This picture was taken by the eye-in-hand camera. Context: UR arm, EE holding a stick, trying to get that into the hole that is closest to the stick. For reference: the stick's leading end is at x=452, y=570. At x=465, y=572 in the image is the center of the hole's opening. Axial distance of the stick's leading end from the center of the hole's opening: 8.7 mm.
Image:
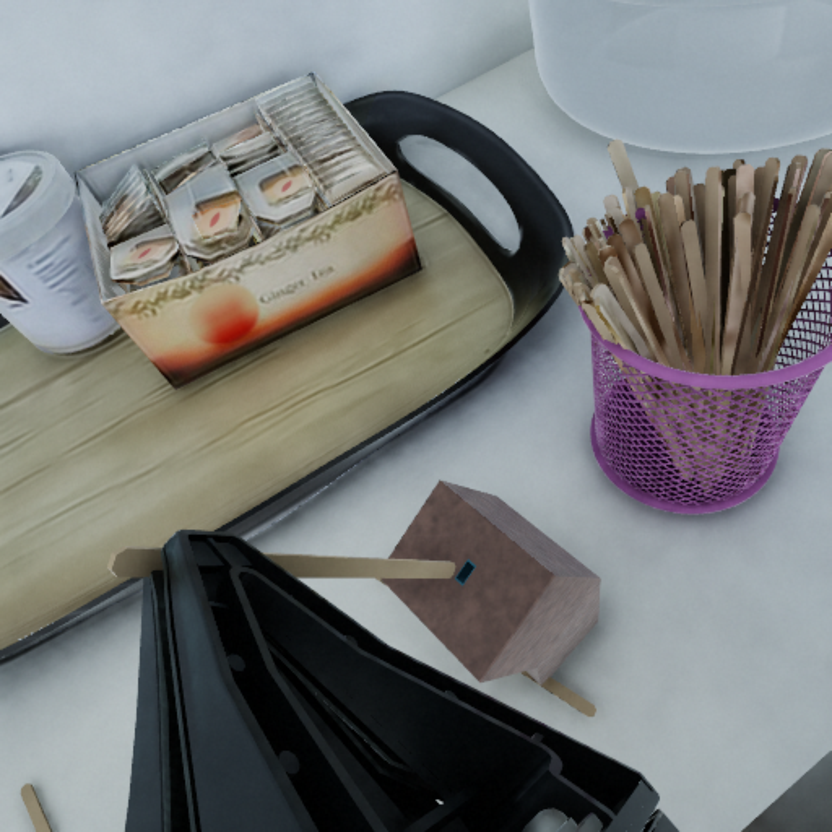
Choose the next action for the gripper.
Roll the stick 20 degrees clockwise, as seen from its rear end. Then push it straight in.
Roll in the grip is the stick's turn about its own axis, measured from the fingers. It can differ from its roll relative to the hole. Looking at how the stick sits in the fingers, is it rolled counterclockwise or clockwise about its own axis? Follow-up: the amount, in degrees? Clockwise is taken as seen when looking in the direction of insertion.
Unclear from this view: somewhere between 18 degrees counterclockwise and 47 degrees counterclockwise. I'd look again from closer, or from another side.
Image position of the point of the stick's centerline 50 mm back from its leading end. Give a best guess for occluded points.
x=348, y=567
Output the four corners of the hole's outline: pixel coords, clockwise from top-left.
x=467, y=561, x=474, y=567, x=463, y=583, x=456, y=577
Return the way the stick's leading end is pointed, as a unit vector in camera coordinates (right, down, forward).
[0.53, 0.21, 0.82]
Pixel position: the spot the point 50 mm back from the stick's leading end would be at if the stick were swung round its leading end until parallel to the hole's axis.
x=348, y=564
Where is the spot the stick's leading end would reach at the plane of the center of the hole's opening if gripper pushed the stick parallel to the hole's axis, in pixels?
x=466, y=570
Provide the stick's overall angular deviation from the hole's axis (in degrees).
1 degree
